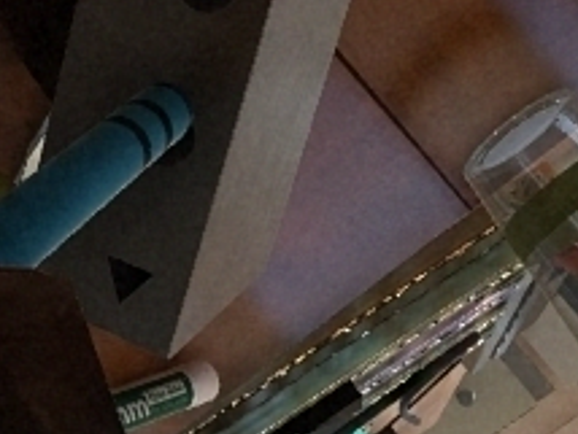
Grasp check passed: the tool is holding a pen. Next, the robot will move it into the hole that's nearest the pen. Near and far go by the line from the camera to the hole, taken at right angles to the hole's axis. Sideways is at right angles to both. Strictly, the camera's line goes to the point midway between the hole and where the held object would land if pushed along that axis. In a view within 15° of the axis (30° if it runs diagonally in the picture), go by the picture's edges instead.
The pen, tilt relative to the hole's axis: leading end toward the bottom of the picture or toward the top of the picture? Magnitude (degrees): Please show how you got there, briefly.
Leading end at [167, 108]
30 mm back along its center line: [55, 200]
If it were straight, that would be at [63, 153]
The difference has a component of 39.4 px toward the bottom of the picture
At about 9.09 px/mm, that's 39.4 / 9.09 = 4.3 mm
Its tail end leans asin(4.3 / 30) = 8° that way, so its leading end points toward the top of the picture
=> Up, 8°

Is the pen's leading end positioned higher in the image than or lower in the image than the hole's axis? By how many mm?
Higher, 3.1 mm

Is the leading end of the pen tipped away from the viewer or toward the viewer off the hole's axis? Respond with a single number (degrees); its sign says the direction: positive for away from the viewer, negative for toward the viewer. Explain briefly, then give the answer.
If it were straight, the pen would be seen about 24° from end-on
It's seen about 32° from end-on
Its tail end leans 32 - 24 = 8° away from the viewer, so its leading end points toward the viewer
=> -8

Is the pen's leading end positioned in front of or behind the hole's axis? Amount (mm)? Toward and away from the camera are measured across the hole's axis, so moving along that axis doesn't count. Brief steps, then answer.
Leading end at [167, 108], hole at [165, 135]
Gap along the axis ≈ 3.5 mm
Pushed straight in, it lands at [177, 104]
Its miss has a component of 24.4 px toward the viewer
Scale that way ≈ 6.82 px/mm
Offset = 24.4 / 6.82 = 3.6 mm
=> In front, 3.6 mm
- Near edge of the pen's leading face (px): [190, 98]
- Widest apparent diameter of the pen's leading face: 58 px
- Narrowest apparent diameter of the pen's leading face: 49 px
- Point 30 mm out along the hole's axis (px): [64, 183]
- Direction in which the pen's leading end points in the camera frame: [0.52, -0.35, 0.78]
